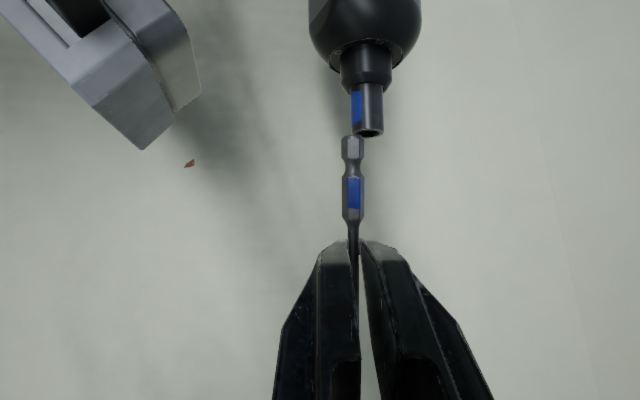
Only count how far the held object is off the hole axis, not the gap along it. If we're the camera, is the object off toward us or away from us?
toward us

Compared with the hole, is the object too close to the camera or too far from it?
Too close

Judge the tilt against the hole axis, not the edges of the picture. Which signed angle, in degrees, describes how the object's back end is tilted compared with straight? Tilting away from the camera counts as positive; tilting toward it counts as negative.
+13.1°

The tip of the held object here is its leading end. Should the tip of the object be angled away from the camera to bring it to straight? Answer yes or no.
yes

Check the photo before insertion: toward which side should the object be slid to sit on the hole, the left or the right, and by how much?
The right, 5 mm

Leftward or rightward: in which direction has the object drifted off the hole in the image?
Leftward
